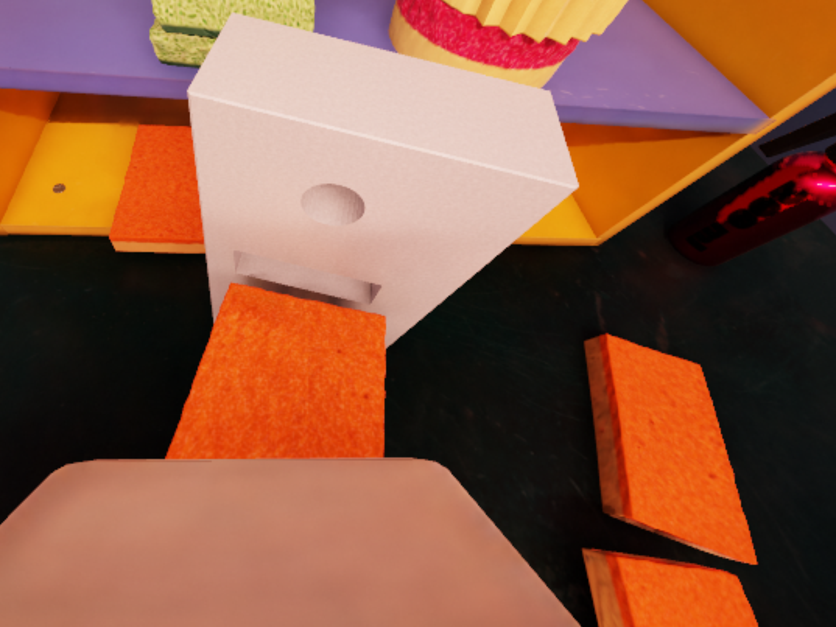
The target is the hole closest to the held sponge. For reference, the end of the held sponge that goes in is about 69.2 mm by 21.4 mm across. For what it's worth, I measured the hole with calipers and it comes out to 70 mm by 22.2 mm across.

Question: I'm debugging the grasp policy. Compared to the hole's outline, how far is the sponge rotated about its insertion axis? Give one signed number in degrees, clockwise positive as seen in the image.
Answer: -3°

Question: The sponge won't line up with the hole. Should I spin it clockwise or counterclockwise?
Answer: Spin it 3° clockwise.

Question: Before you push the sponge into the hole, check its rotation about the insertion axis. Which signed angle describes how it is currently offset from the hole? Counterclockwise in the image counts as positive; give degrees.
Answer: +3°

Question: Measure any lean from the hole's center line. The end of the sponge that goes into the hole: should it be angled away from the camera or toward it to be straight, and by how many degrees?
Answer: Toward the camera, 9°

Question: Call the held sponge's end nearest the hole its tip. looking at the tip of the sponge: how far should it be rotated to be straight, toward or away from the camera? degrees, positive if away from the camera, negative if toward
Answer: -9°

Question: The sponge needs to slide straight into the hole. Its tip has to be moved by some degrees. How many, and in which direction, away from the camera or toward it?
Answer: 9 degrees, toward the camera.

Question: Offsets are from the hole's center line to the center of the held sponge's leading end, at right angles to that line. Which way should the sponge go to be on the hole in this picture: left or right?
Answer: left

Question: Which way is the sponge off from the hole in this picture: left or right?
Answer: right

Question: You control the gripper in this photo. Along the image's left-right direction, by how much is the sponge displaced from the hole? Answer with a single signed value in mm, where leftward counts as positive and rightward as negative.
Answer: -3.1 mm
